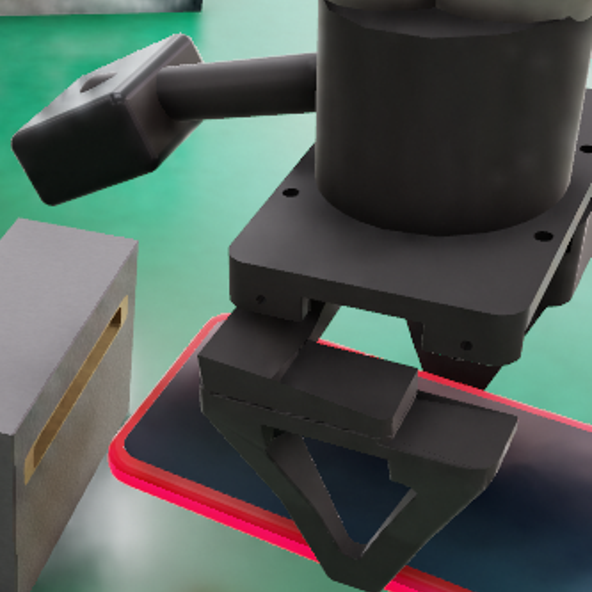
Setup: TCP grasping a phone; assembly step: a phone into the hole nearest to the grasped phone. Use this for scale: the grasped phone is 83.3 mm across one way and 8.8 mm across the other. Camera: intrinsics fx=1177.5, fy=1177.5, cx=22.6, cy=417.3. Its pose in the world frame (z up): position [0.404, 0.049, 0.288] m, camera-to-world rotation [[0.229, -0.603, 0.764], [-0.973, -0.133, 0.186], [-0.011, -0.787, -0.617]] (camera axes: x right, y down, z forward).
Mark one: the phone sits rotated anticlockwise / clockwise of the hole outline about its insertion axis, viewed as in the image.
anticlockwise

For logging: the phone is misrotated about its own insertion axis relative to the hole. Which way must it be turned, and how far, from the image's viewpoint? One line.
clockwise 6 degrees

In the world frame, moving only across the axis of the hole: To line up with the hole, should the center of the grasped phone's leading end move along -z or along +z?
-z

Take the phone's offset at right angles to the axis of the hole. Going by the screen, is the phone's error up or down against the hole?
The error is up on the screen.

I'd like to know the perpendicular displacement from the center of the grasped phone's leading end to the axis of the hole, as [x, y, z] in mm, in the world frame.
[0.1, 0.0, -5.8]

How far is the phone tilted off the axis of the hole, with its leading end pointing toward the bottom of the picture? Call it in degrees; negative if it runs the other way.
-7

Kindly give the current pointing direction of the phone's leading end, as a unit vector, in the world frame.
[0.33, 0.94, 0.01]

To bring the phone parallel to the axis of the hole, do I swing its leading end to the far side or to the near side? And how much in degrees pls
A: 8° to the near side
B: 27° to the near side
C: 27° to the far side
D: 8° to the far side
A

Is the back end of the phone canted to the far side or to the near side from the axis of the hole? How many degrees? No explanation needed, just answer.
8° to the near side

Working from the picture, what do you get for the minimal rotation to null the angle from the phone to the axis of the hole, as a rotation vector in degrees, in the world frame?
[0, 0, 11]

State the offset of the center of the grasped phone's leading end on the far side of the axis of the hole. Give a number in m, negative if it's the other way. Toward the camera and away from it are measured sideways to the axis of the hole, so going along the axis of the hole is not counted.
-0.004

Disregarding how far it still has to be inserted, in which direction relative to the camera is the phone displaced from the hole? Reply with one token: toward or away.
toward
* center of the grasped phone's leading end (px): x=160, y=384
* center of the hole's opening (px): x=80, y=380
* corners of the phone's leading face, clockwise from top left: x=211, y=311, x=210, y=330, x=104, y=465, x=103, y=445
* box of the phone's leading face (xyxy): [103, 311, 211, 465]
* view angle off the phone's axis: 71°
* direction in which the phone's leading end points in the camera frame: [-0.84, -0.33, 0.42]
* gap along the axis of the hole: 0.027 m
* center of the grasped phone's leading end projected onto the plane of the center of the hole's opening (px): x=81, y=366
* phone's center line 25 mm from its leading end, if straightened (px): x=238, y=401
